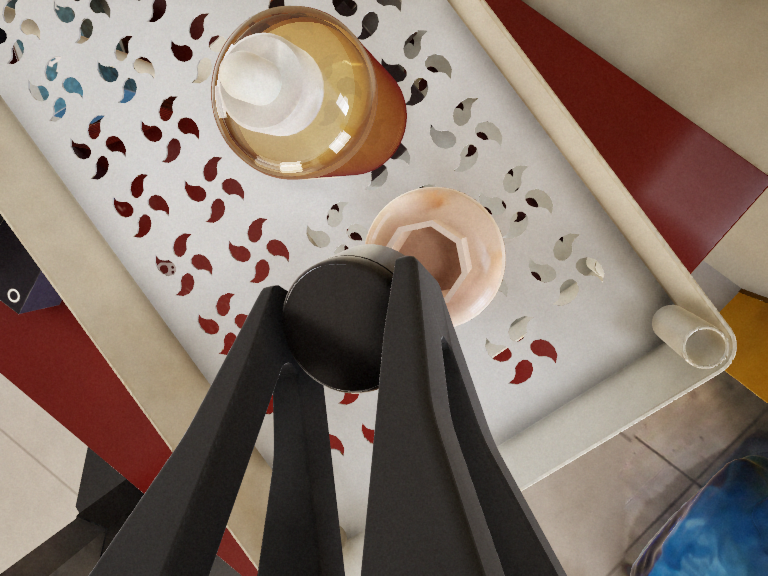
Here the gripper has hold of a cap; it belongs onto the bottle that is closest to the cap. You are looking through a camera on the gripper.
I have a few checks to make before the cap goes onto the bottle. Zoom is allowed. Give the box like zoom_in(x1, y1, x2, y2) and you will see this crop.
zoom_in(280, 180, 540, 440)
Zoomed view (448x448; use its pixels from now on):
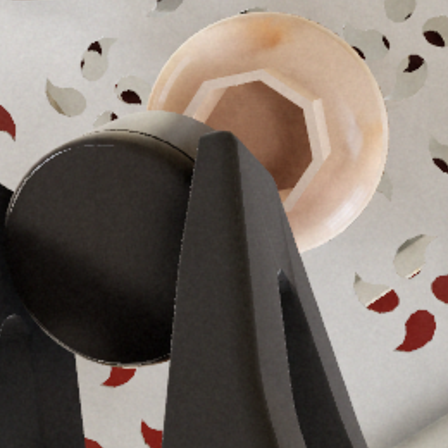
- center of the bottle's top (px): (246, 146)
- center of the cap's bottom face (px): (162, 214)
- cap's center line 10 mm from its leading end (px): (133, 237)
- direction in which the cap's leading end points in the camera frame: [0.32, -0.24, 0.92]
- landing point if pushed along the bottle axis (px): (190, 192)
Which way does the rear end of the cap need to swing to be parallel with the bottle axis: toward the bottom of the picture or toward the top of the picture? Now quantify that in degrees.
7° up
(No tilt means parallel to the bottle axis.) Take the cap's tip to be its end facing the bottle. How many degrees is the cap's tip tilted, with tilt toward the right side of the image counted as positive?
7°
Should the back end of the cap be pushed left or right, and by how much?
Right, 7°
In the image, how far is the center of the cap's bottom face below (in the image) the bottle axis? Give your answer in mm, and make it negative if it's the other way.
6.8
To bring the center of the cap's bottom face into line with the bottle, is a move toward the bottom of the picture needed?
no
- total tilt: 10°
